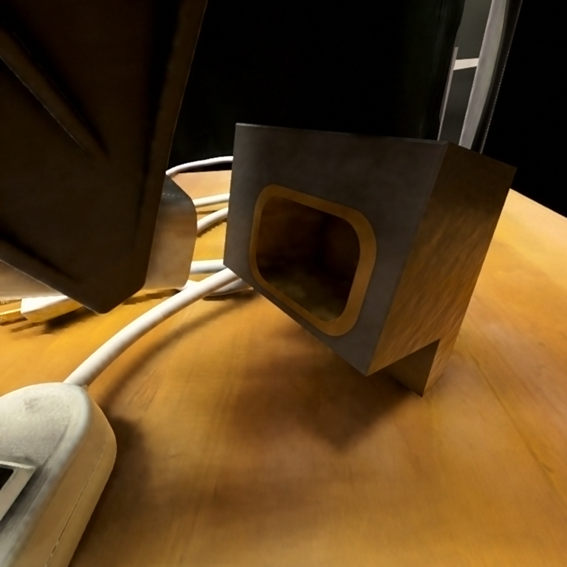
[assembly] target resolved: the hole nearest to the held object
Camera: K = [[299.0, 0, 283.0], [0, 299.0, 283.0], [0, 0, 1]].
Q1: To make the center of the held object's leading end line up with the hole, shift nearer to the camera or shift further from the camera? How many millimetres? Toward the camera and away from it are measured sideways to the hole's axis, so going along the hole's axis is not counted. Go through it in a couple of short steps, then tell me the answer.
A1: Leading end at (168, 224), hole at (297, 254)
Gap along the axis ≈ 32.6 mm
Pushed straight in, it lands at (256, 224)
Its miss has a component of 39.7 px further from the camera
Scale that way ≈ 1.74 px/mm
Offset = 39.7 / 1.74 = 22.8 mm
Final answer: Nearer, 22.8 mm

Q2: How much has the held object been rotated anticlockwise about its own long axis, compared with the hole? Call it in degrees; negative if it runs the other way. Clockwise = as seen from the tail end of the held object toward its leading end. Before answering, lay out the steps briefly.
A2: Across its leading end, its midline runs from (162, 263) to (174, 180)
Matched to the hole, that would run from (164, 265) to (172, 179)
So it's rolled about 8° clockwise
Final answer: -8
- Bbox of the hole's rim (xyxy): [255, 195, 360, 320]
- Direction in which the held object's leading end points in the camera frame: [0.77, -0.06, 0.63]
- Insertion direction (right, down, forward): [0.78, -0.12, 0.62]
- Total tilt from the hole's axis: 4°
